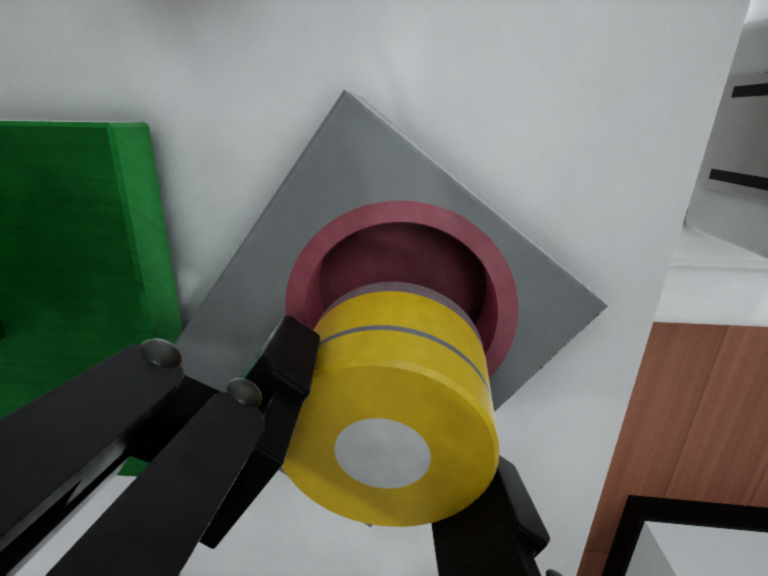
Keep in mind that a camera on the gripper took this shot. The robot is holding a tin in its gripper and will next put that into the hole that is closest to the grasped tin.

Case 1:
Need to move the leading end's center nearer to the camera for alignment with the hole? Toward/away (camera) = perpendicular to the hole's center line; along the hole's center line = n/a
Yes
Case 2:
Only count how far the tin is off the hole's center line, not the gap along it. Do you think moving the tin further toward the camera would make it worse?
No
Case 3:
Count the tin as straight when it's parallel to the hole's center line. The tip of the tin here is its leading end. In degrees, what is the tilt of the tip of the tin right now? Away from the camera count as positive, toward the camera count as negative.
-6.5°
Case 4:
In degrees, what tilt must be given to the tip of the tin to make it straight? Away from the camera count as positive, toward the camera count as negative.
+6.5°
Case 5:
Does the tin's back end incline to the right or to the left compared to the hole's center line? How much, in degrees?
2.5 degrees left
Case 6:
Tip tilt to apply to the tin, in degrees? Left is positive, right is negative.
+2.5°
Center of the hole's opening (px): (399, 317)
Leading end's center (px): (396, 358)
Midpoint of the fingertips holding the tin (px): (378, 433)
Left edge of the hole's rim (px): (304, 310)
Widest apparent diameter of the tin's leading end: 172 px
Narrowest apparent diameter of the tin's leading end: 140 px
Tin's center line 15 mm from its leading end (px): (389, 405)
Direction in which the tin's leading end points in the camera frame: [0.11, -0.45, 0.88]
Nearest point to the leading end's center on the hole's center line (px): (399, 321)
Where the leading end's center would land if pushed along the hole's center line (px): (396, 352)
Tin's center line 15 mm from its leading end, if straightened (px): (393, 398)
